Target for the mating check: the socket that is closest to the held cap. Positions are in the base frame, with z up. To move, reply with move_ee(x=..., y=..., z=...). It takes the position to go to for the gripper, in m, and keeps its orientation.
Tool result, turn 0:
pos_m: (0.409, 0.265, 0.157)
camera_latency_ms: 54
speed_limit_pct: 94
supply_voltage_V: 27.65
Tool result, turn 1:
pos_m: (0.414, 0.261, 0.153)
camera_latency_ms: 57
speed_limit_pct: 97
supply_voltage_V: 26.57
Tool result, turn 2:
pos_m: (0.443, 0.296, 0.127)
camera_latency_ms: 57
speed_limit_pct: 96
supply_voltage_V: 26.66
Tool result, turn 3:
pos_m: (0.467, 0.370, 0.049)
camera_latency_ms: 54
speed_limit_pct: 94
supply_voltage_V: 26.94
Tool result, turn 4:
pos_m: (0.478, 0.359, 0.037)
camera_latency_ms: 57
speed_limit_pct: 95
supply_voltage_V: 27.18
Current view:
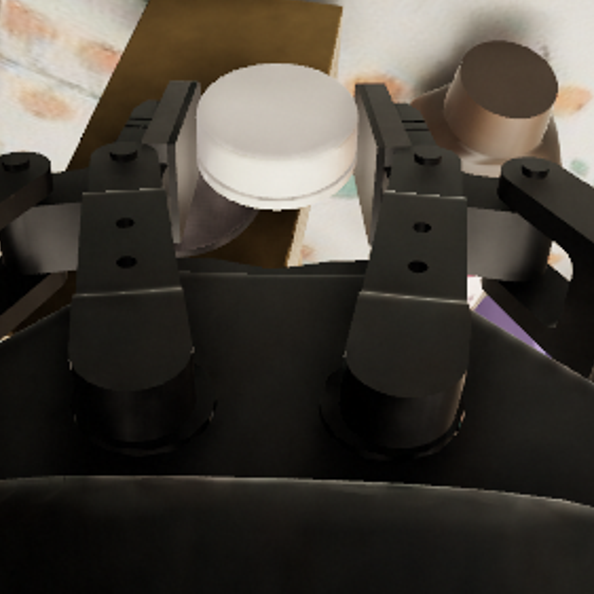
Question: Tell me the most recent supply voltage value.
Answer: 27.18 V

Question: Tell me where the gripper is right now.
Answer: (0.478, 0.359, 0.037)
